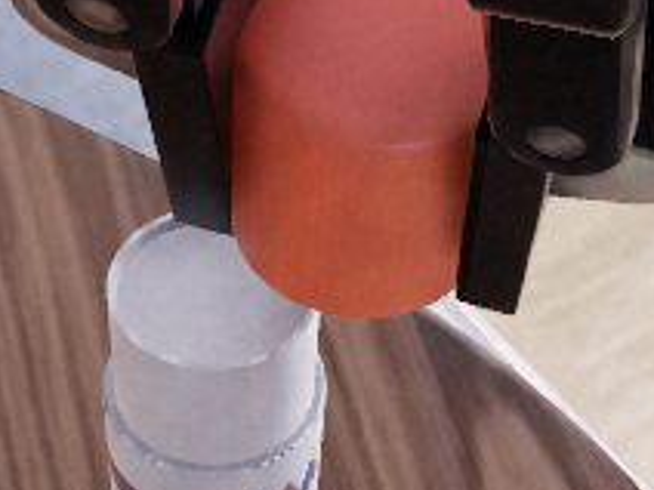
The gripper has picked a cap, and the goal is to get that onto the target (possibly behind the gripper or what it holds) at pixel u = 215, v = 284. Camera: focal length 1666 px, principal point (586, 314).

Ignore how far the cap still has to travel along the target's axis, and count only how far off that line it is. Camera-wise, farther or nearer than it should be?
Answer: Nearer
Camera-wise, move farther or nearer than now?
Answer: Farther
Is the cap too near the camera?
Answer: Yes
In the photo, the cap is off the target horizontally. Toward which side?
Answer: The right side
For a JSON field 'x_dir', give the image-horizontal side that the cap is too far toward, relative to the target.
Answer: right
